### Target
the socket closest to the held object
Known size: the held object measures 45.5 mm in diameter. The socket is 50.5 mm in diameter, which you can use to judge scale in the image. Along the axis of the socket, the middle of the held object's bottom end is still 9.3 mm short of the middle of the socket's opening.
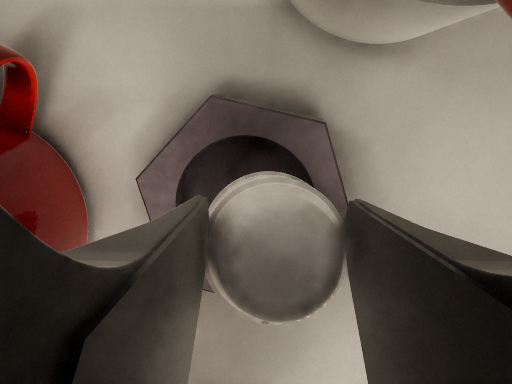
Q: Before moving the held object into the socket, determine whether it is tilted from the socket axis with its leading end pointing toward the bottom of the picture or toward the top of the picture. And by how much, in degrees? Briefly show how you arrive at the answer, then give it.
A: Leading end at (268, 237)
50 mm back along its center line: (275, 251)
If it were straight, that would be at (259, 293)
The difference has a component of 40.9 px toward the top of the picture
At about 3.76 px/mm, that's 40.9 / 3.76 = 10.9 mm
Its tail end leans asin(10.9 / 50) = 13° that way, so its leading end points toward the bottom of the picture
Answer: 13° down
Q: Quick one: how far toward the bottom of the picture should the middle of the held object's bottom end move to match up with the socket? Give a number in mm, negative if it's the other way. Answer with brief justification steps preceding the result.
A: Leading end at (268, 237), socket at (245, 205)
Gap along the axis ≈ 9.3 mm
Pushed straight in, it lands at (269, 230)
Its miss has a component of 24.1 px toward the bottom of the picture
Scale that way ≈ 2.7 px/mm
Offset = 24.1 / 2.7 = 8.9 mm
Answer: -8.9
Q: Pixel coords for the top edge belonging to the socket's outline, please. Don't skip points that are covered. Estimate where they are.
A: (245, 135)
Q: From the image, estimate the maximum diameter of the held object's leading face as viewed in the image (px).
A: 133
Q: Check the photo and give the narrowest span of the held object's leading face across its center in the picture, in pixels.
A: 131
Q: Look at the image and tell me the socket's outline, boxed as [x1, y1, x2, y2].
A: [175, 135, 316, 273]
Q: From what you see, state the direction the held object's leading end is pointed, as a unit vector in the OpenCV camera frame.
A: [-0.01, 0.02, 1.00]
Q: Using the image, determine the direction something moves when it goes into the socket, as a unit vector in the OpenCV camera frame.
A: [0.07, -0.20, 0.98]
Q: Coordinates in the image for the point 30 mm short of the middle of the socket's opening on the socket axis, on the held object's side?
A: (236, 228)
